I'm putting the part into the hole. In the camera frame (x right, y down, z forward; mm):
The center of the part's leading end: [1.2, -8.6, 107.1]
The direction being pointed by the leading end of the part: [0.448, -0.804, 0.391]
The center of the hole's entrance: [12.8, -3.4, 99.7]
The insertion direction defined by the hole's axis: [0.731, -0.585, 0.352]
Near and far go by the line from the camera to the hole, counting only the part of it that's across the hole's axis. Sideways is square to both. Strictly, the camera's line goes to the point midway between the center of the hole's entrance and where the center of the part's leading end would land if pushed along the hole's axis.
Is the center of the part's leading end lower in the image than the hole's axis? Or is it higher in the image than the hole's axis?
higher

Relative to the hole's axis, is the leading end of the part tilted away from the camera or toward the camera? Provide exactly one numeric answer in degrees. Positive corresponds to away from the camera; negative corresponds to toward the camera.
4

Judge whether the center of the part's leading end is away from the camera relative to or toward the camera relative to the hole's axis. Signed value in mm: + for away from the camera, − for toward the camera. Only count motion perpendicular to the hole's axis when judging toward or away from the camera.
9.0

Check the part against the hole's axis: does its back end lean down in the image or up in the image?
down
